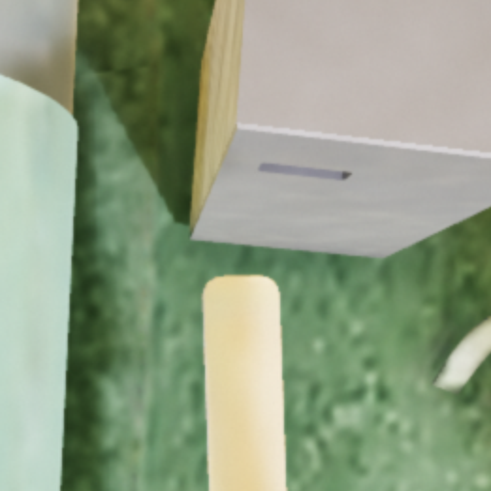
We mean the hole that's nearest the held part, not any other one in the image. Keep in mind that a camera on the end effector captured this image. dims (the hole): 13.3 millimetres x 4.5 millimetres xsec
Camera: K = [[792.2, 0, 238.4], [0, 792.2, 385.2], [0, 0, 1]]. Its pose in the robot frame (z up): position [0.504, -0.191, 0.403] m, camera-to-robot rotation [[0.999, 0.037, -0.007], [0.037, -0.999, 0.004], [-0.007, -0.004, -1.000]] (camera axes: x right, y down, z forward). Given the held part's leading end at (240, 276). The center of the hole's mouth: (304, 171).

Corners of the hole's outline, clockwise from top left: (261, 162), (353, 172), (344, 180), (256, 170)
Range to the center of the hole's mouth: 11.9 cm
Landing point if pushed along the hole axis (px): (248, 163)

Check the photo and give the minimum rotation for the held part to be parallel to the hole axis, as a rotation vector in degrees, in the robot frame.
[0, 0, -6]

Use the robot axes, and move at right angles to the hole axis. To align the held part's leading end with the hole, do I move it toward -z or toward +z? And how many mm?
2 mm -z

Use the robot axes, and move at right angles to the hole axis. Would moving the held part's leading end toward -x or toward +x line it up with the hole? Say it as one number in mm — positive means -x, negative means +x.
-8

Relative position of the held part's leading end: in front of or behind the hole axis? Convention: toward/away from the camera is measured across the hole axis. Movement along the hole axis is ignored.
In front

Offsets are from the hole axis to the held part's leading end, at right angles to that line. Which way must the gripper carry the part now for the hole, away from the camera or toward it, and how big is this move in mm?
Away from the camera, 3 mm.

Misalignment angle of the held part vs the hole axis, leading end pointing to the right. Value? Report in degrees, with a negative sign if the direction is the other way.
-6

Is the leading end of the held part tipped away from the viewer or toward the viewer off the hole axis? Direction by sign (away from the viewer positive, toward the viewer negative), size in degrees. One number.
0

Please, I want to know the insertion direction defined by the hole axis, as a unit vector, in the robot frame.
[0.04, 1.00, 0.00]
